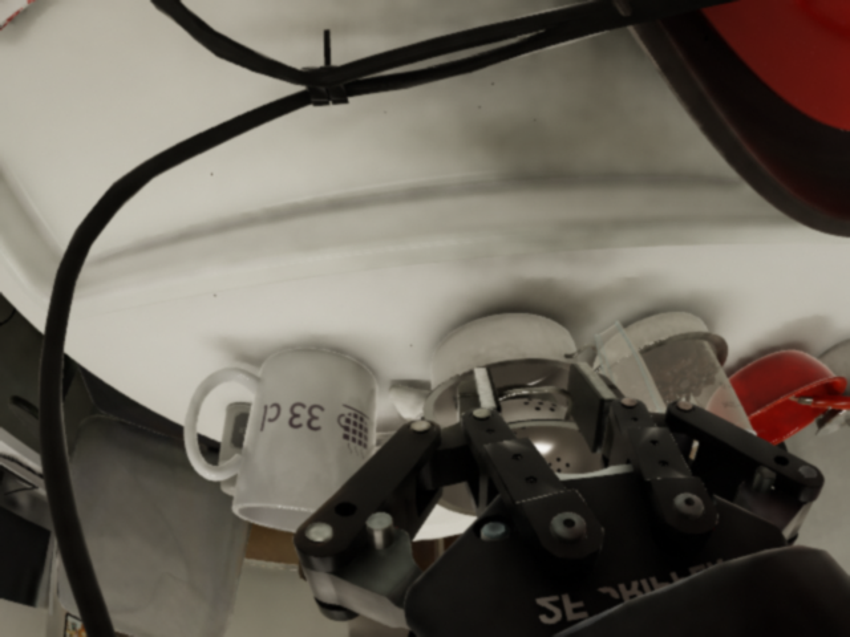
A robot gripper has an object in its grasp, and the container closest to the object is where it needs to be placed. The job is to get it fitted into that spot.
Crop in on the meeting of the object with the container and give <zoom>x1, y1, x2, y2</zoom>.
<zoom>350, 270, 680, 600</zoom>
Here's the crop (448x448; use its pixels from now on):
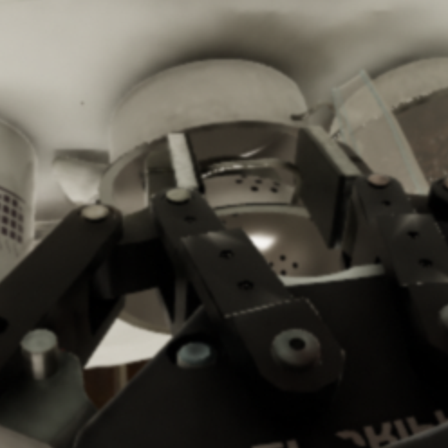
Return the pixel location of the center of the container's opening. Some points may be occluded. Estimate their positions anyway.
(217, 188)
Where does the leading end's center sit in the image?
(217, 200)
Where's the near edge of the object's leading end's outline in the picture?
(210, 156)
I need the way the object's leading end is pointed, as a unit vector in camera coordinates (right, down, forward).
[0.02, -0.63, 0.78]
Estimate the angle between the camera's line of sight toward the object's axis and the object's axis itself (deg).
54°
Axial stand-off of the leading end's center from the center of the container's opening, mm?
6 mm
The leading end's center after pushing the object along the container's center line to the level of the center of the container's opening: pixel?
(215, 188)
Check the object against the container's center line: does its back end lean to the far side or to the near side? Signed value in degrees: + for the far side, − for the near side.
-11
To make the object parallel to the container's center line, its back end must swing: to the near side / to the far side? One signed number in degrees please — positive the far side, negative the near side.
11
